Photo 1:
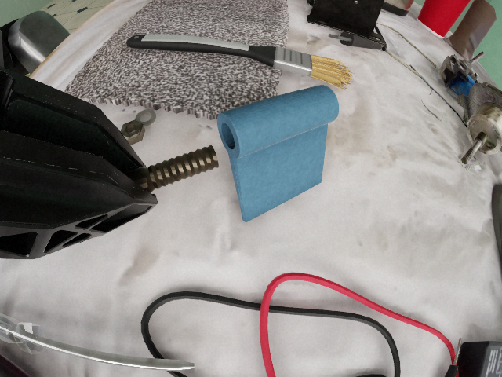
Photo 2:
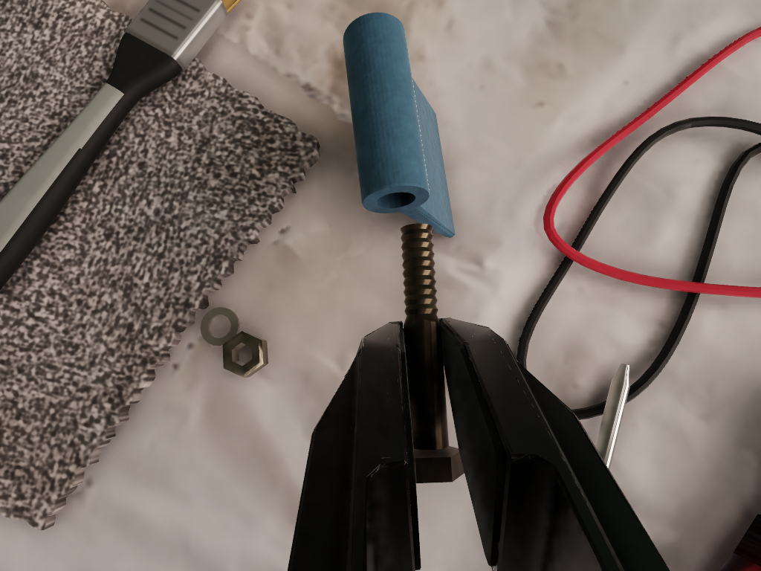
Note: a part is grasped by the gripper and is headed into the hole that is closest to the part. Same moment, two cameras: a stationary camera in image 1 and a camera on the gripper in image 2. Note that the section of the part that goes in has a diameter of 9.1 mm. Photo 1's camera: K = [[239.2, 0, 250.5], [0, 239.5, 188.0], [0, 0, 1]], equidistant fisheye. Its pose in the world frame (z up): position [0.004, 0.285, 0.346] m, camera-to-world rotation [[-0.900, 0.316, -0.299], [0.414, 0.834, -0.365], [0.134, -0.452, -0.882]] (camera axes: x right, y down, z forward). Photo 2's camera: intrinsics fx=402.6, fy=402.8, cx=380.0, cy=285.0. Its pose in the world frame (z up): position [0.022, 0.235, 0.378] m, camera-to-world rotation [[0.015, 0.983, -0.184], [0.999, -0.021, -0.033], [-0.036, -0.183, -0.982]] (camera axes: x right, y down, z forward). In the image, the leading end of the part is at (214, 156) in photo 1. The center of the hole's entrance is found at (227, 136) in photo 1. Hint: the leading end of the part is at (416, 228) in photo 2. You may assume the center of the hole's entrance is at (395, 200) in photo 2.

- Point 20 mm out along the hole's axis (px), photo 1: (174, 157)
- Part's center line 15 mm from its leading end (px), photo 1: (172, 170)
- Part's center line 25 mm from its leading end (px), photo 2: (422, 326)
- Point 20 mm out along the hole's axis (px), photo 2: (406, 276)
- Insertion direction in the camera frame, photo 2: [-0.12, -0.98, 0.19]
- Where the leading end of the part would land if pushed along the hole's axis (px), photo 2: (412, 201)
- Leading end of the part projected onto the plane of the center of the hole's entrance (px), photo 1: (233, 148)

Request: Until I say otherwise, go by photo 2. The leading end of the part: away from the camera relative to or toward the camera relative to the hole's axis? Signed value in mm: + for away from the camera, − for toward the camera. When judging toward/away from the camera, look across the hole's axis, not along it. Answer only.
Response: 2.5

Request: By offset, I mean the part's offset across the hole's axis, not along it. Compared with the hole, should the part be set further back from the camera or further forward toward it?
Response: Further forward

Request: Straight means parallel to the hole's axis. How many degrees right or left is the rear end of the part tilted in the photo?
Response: 4° left.

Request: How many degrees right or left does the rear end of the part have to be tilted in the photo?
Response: 4° right.

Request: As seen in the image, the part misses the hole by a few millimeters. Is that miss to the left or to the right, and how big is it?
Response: To the right, 4.2 mm

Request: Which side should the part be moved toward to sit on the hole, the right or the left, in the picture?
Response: left
